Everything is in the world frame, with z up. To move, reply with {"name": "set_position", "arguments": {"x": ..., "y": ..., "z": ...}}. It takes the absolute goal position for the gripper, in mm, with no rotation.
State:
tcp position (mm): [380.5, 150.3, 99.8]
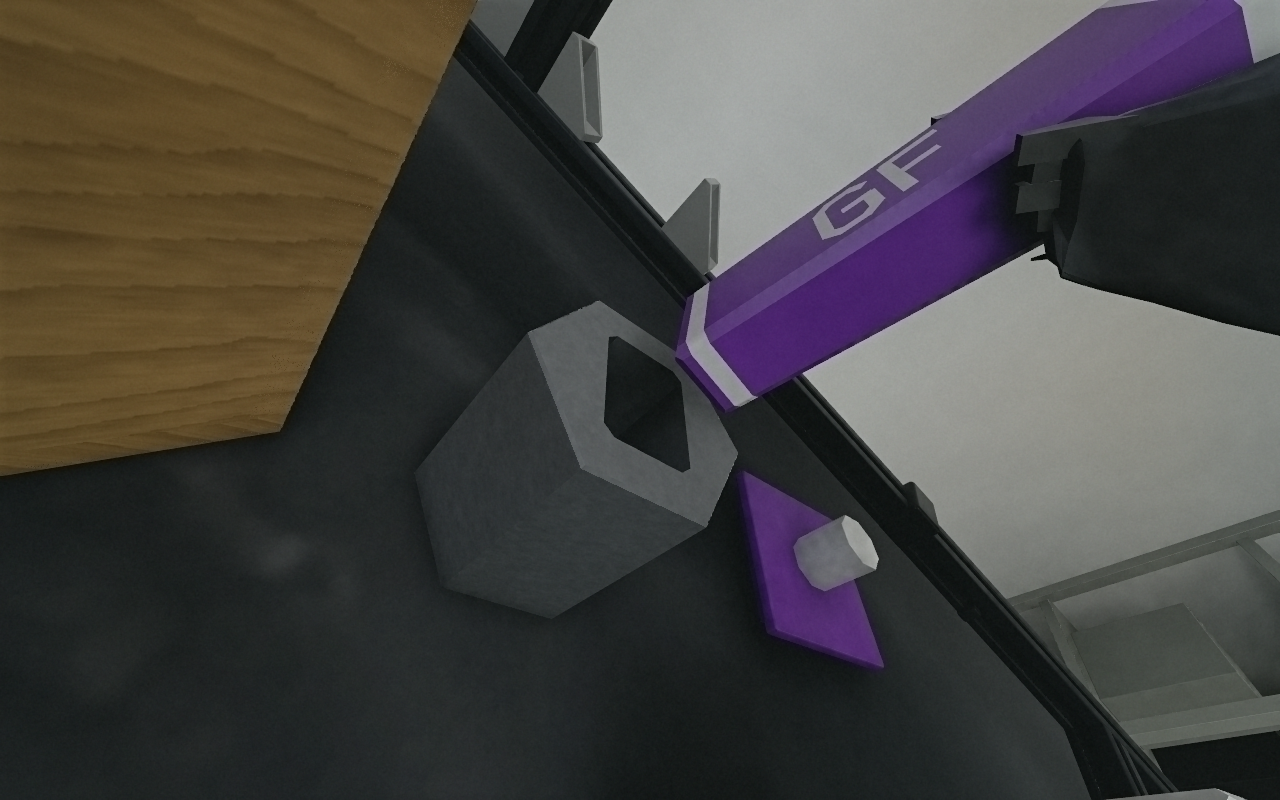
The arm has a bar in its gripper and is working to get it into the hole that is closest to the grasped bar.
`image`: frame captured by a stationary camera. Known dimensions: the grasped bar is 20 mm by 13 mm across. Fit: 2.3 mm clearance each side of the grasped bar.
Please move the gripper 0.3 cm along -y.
{"name": "set_position", "arguments": {"x": 380.5, "y": 147.3, "z": 99.8}}
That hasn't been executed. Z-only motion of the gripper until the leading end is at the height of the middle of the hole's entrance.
{"name": "set_position", "arguments": {"x": 380.5, "y": 150.3, "z": 87.3}}
